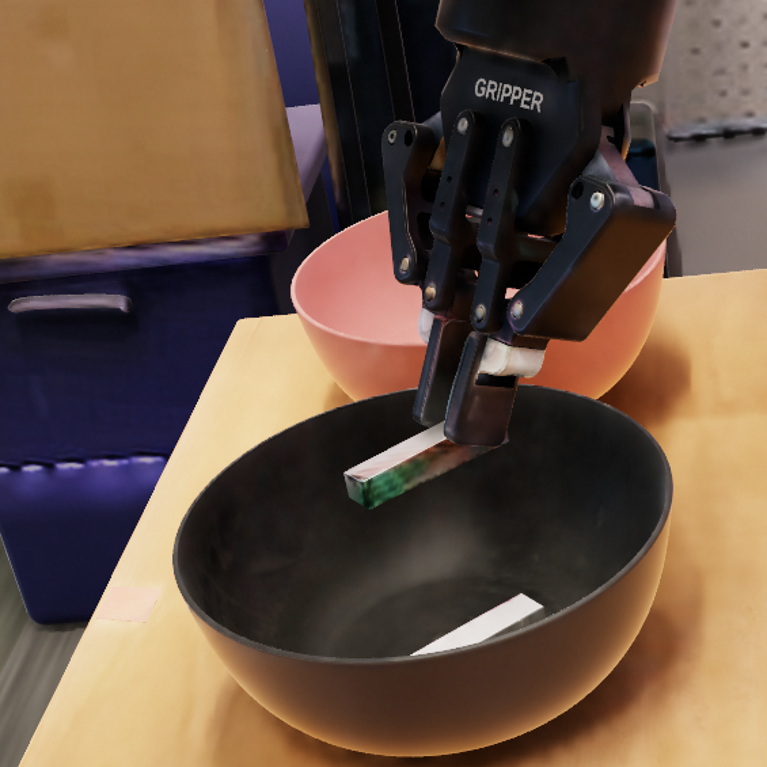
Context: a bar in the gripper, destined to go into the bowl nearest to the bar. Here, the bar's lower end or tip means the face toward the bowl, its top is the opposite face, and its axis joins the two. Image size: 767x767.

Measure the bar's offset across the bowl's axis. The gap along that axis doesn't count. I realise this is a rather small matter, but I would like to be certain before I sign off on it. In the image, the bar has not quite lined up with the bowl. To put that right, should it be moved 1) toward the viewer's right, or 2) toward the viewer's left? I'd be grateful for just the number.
2
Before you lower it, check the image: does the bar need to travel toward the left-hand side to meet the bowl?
Yes
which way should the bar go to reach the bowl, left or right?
left
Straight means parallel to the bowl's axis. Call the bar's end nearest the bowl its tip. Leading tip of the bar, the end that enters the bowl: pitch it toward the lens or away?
Away
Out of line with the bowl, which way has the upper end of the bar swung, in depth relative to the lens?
Away from the lens
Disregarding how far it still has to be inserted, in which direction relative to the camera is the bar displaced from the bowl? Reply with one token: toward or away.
away
